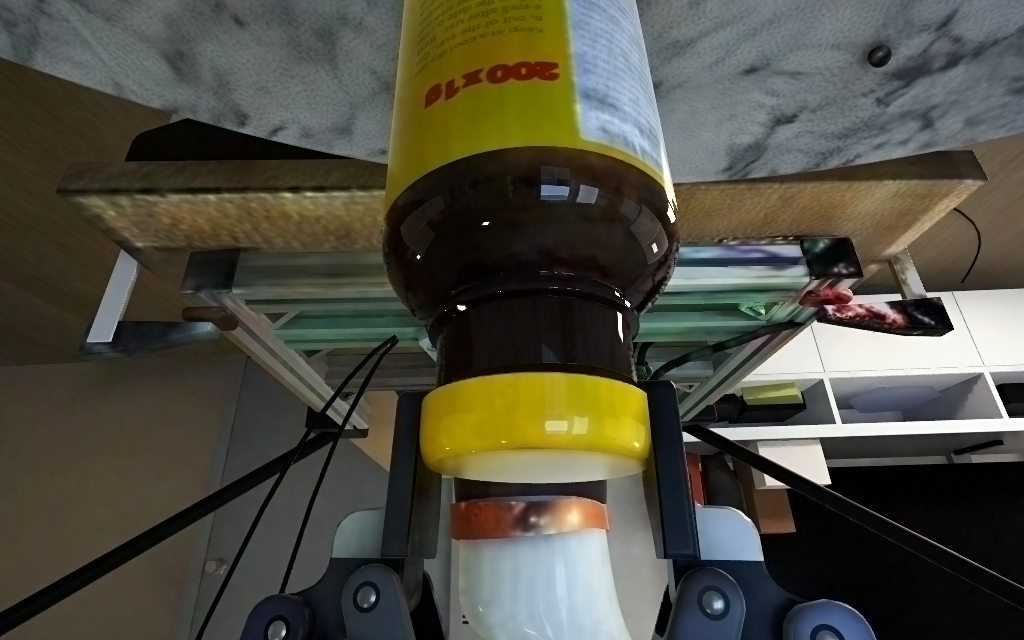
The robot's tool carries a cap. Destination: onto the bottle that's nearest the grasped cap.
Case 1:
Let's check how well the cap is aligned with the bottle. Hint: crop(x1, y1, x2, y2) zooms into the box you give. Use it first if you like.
crop(400, 170, 820, 590)
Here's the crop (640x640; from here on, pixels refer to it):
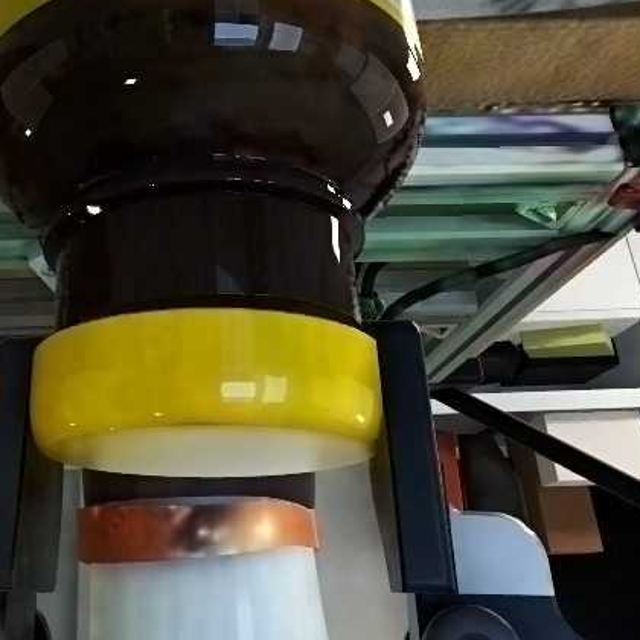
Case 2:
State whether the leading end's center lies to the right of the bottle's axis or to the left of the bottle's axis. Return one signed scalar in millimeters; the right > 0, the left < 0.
-0.1
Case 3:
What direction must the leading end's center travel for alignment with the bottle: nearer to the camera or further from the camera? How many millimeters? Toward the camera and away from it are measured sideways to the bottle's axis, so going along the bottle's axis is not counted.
nearer, 3.9 mm
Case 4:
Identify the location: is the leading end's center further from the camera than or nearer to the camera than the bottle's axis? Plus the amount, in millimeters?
further, 3.9 mm
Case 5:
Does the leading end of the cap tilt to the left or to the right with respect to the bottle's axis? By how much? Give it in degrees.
right, 2 degrees
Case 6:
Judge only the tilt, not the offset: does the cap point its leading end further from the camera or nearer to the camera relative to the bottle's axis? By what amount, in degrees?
0 degrees
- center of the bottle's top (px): (207, 348)
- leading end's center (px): (207, 362)
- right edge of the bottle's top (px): (362, 342)
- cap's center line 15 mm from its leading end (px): (208, 456)
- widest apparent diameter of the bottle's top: 309 px
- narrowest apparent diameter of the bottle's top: 89 px
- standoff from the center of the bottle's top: 1.2 mm
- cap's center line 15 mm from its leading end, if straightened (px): (211, 456)
